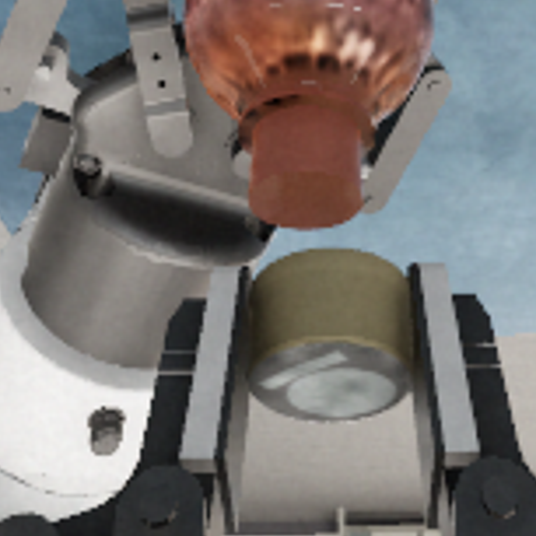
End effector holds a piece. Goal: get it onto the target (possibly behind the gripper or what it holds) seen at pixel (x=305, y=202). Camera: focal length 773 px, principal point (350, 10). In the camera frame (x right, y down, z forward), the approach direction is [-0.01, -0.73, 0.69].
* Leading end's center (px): (330, 294)
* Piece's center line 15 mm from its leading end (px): (330, 371)
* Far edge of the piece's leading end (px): (329, 336)
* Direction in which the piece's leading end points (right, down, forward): [-0.02, -0.62, 0.78]
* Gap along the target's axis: 22.7 mm
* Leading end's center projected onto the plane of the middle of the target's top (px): (331, 188)
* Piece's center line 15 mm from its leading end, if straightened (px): (330, 376)

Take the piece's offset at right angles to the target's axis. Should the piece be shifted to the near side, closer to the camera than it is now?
No

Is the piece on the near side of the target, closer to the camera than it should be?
Yes

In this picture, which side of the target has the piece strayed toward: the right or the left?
It has strayed toward the right.

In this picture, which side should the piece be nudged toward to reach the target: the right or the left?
It should be nudged toward the left.

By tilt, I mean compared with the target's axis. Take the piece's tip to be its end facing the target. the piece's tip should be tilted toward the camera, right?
yes

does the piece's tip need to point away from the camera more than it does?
no
